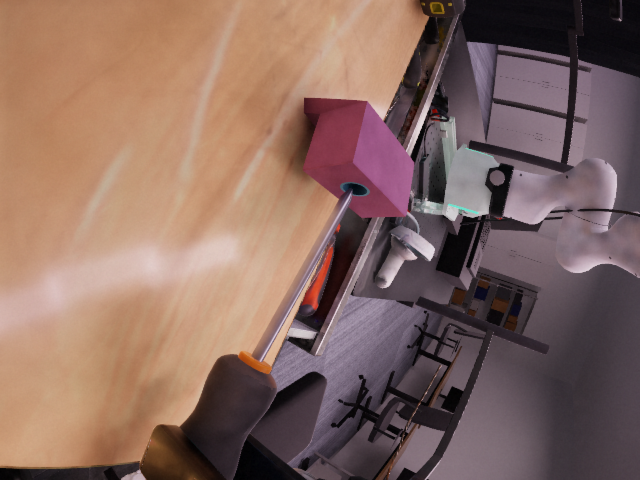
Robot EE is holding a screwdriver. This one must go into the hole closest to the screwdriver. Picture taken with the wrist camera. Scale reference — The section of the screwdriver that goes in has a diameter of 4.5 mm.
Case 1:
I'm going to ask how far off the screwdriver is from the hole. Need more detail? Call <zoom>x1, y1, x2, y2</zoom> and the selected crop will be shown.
<zoom>290, 140, 400, 250</zoom>
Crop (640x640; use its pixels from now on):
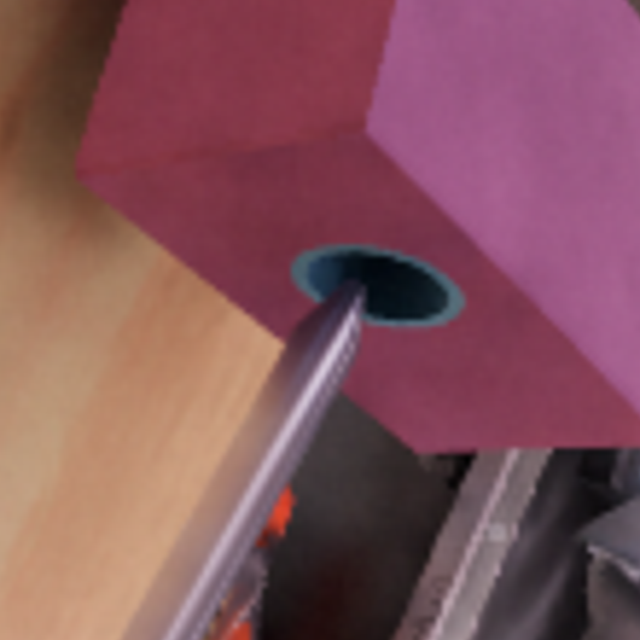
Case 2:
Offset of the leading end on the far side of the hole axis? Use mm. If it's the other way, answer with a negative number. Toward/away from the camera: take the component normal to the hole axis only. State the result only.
-2.7
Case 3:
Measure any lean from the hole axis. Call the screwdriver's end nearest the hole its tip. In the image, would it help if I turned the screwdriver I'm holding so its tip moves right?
No
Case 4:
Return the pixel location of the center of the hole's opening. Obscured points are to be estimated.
(377, 287)
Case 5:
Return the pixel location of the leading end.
(356, 286)
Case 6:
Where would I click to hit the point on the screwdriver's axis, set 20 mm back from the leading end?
(208, 545)
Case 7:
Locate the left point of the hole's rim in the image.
(305, 270)
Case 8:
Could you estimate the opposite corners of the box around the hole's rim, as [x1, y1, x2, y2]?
[305, 252, 448, 321]
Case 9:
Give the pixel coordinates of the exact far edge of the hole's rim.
(369, 317)
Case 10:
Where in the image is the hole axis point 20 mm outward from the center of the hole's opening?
(310, 570)
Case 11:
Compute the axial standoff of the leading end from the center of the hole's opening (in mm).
1.6 mm
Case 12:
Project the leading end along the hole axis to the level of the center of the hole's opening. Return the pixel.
(361, 265)
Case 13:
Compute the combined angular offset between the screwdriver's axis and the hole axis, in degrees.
15 degrees
